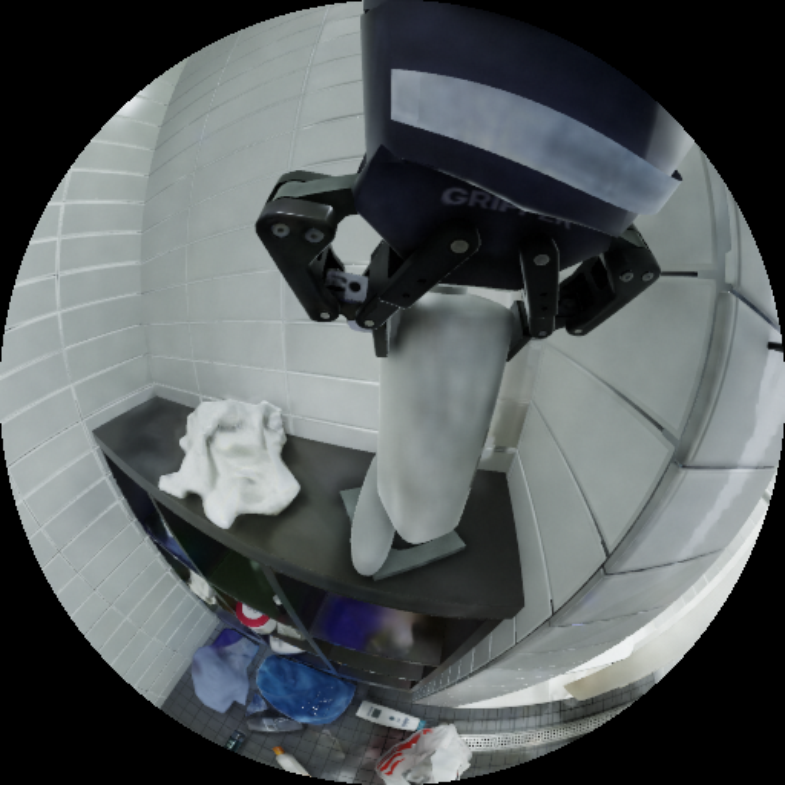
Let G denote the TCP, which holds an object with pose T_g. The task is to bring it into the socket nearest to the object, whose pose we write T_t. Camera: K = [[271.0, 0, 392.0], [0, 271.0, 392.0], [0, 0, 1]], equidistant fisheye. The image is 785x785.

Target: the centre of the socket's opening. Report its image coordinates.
(401, 516)
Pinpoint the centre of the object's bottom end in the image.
(416, 507)
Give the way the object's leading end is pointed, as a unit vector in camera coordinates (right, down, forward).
[-0.04, 0.88, 0.47]
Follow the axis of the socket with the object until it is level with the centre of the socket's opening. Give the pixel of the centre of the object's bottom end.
(412, 531)
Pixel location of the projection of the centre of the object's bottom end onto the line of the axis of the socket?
(404, 492)
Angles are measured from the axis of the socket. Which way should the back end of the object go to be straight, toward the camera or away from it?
Away from the camera, by 6°.
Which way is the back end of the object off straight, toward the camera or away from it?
Toward the camera, by 6°.
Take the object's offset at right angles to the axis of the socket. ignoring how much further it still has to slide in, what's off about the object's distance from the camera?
it's too close
